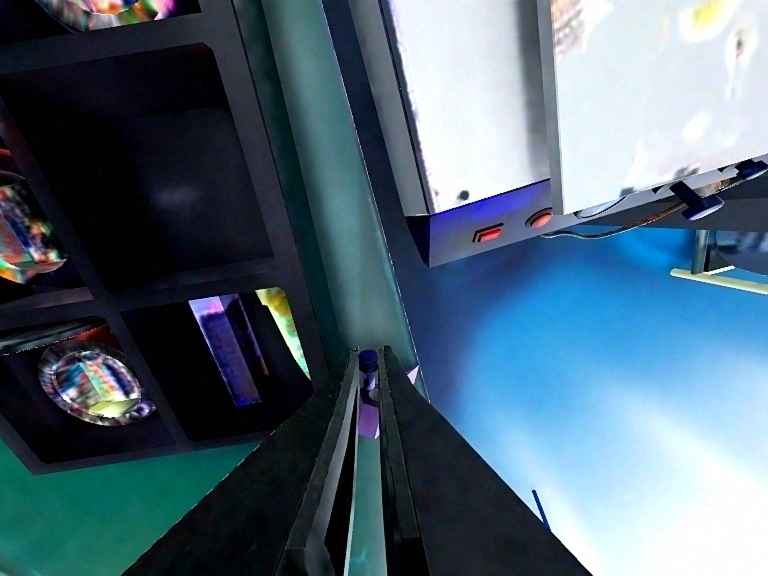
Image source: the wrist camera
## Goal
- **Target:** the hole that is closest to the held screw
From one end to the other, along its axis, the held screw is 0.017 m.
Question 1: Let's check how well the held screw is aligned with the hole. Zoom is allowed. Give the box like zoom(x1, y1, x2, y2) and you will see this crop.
zoom(320, 330, 420, 430)
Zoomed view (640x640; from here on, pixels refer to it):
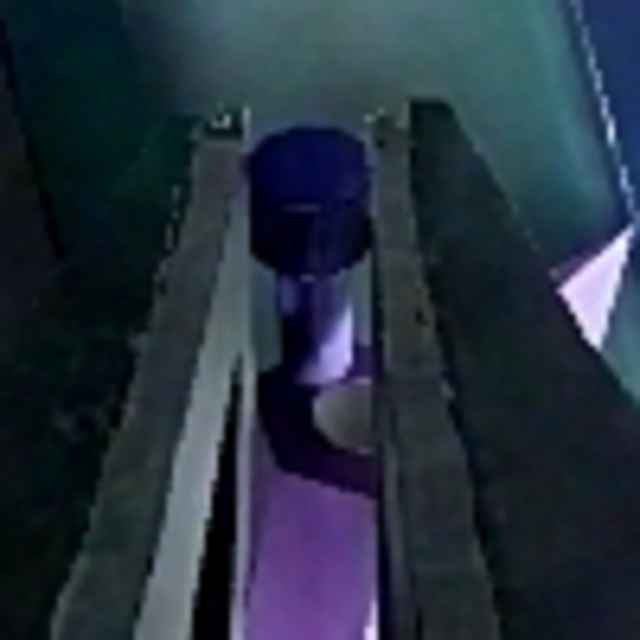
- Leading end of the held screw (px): [315, 363]
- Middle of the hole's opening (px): [359, 413]
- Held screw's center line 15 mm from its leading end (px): [310, 187]
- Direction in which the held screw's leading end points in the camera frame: [0.00, 0.93, 0.38]
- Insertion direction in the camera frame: [-0.19, 0.94, 0.29]
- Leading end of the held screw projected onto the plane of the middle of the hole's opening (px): [309, 389]
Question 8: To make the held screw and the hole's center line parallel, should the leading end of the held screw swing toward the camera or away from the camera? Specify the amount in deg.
Toward, 6 degrees
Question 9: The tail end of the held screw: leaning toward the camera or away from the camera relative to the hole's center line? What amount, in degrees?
Toward, 6 degrees
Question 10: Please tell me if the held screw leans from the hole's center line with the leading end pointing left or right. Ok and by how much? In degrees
Right, 10 degrees
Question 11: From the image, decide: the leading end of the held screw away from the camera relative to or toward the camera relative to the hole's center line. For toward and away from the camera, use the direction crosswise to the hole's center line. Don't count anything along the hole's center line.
Away
